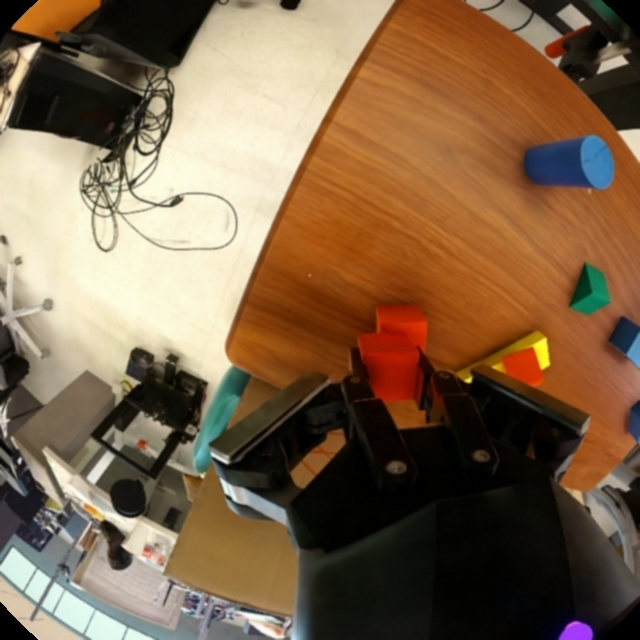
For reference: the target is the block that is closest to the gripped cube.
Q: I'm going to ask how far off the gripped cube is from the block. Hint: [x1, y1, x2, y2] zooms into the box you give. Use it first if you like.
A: [310, 270, 480, 440]
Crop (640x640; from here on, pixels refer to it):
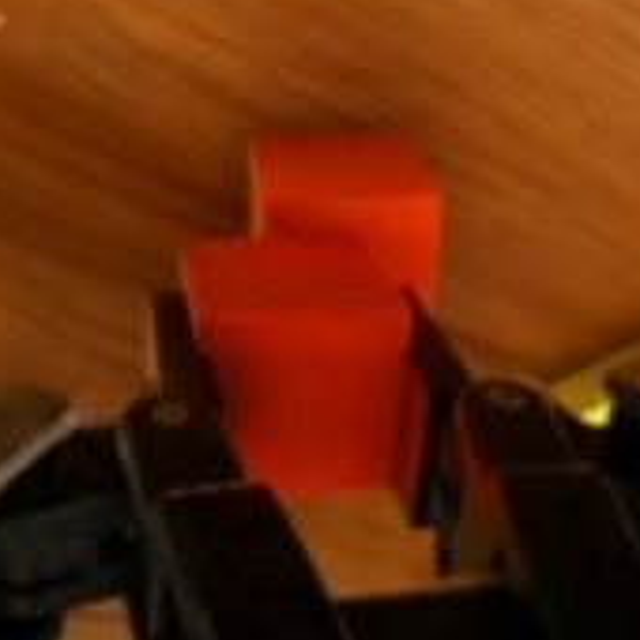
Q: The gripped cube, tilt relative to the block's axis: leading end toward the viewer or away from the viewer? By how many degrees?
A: 4.4° away
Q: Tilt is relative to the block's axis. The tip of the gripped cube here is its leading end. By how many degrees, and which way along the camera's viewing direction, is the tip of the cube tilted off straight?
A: 4.4° away from the camera
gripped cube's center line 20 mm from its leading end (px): (292, 375)
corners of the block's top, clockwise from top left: (264, 199), (443, 193), (429, 355), (262, 362)
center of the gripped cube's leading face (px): (271, 318)
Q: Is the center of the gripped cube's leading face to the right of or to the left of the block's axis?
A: left
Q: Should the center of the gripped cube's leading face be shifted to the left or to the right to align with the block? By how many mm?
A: 14.1 mm right
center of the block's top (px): (351, 281)
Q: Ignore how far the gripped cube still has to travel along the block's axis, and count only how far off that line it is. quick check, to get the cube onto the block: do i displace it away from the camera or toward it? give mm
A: toward the camera, 1.3 mm
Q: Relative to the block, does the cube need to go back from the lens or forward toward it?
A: Forward toward the lens, 1.3 mm.
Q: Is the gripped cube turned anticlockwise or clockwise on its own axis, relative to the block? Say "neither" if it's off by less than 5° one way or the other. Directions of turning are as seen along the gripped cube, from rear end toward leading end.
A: neither
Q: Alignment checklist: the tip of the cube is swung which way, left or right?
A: left
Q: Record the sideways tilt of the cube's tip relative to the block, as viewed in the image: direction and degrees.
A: Left, 4.8°
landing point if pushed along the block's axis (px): (270, 309)
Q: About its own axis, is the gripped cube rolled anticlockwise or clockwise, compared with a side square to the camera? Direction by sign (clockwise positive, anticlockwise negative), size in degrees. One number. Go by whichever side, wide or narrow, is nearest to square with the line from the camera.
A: 19.2
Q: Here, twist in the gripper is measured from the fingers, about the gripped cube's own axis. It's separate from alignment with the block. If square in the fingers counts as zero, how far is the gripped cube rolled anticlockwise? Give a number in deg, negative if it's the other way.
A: 1.6
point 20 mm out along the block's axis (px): (371, 345)
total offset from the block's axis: 14.2 mm
